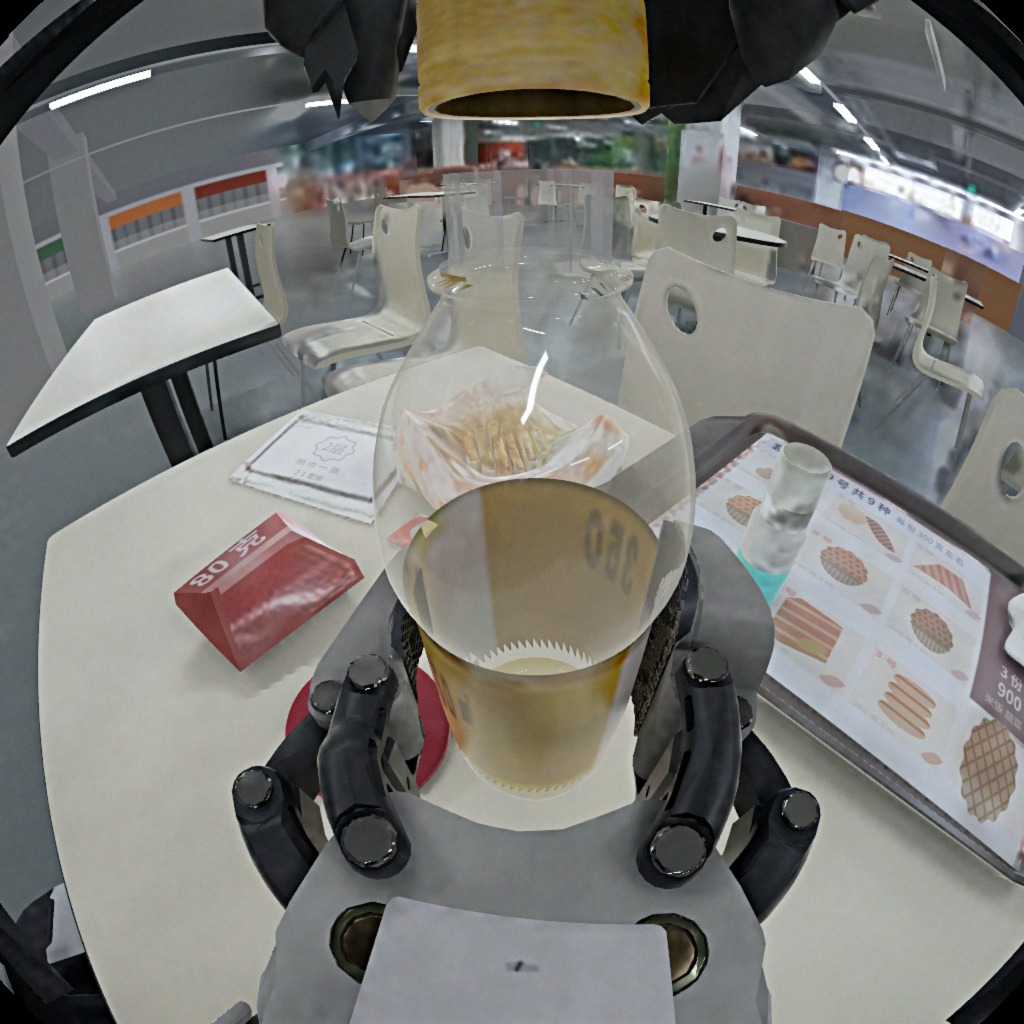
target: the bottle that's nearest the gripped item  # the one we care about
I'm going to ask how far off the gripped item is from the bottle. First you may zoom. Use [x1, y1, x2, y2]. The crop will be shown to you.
[400, 0, 750, 350]
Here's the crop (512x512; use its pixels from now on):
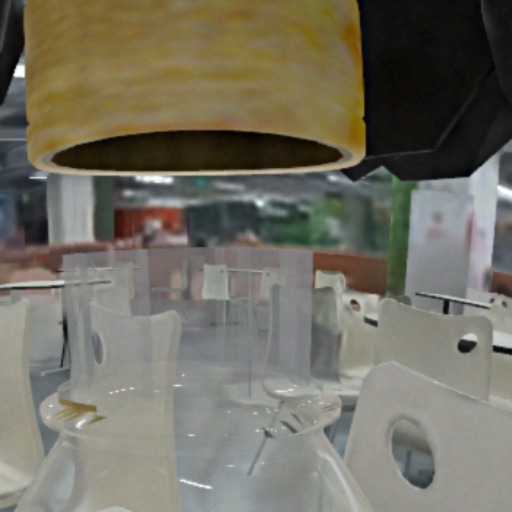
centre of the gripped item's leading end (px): (197, 157)
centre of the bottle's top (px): (185, 246)
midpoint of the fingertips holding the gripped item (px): (190, 163)
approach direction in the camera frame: [0.03, 0.75, 0.66]
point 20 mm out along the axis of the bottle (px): (181, 55)
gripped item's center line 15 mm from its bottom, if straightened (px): (193, 11)
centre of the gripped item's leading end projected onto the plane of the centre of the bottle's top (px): (198, 246)
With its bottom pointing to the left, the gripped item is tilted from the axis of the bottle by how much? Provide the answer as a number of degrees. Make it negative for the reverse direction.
-1
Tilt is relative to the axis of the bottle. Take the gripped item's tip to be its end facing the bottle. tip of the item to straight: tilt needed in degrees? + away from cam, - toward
+2°
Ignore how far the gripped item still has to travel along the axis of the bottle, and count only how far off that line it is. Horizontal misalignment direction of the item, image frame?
right
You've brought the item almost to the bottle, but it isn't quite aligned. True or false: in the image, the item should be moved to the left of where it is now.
True
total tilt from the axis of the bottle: 2°
